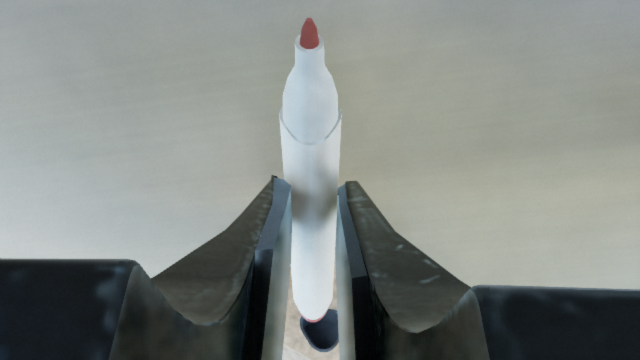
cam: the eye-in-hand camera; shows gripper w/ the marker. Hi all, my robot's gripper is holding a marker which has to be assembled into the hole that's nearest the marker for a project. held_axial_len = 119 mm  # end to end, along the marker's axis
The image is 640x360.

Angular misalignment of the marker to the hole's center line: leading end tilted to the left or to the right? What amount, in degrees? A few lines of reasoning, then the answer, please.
Leading end at (313, 307)
50 mm back along its center line: (312, 229)
If it were straight, that would be at (322, 232)
The difference has a component of 10.7 px to the left
At about 3.92 px/mm, that's 10.7 / 3.92 = 2.7 mm
Its back end leans asin(2.7 / 50) = 3° that way, so its leading end points to the right
Final answer: right, 3 deg
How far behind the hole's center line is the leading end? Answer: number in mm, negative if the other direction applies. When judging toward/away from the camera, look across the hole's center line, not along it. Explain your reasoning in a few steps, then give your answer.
Leading end at (313, 307), hole at (323, 327)
Gap along the axis ≈ 32.2 mm
Pushed straight in, it lands at (308, 341)
Its miss has a component of 16.0 px toward the viewer
Scale that way ≈ 2.64 px/mm
Offset = 16.0 / 2.64 = 6.1 mm
Final answer: -6.1
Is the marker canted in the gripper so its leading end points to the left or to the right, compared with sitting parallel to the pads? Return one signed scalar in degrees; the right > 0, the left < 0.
1
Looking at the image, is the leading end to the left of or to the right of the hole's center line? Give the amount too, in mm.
left, 4.4 mm
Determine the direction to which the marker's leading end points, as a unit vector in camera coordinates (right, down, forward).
[0.00, 0.56, 0.83]
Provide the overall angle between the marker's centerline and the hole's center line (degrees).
3 deg
